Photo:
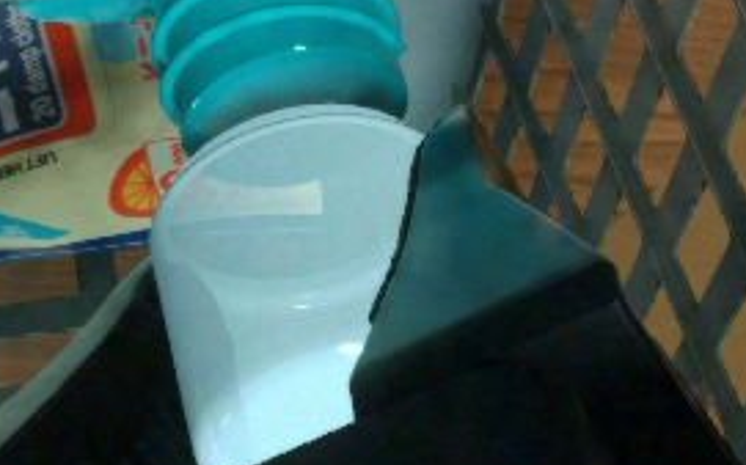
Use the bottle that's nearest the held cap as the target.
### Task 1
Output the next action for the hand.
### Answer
Swing the held cap's rear end 6° away from the camera, pivoting on its leading end. Shift the held cap 1.6 mm right. Then slide it straight on.
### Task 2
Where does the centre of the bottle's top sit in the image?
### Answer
[296, 127]
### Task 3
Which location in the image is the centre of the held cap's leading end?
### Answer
[299, 196]
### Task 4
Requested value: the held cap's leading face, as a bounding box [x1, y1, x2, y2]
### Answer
[164, 104, 432, 279]
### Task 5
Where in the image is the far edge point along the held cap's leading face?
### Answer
[318, 273]
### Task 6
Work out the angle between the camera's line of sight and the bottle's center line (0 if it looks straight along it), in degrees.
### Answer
56°
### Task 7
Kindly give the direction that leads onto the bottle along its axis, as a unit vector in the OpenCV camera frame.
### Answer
[-0.18, -0.84, 0.51]
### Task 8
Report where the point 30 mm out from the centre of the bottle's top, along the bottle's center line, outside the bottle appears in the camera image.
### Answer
[353, 357]
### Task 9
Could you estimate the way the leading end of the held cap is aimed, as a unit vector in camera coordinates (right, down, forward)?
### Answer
[-0.17, -0.79, 0.60]
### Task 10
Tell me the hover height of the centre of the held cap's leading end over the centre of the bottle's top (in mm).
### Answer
9.0 mm
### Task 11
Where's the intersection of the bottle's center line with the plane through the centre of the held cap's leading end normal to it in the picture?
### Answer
[313, 192]
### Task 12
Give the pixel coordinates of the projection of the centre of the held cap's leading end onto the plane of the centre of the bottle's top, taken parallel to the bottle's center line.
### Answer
[283, 131]
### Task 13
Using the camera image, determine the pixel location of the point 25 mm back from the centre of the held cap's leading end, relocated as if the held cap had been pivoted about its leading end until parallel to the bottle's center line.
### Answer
[347, 394]
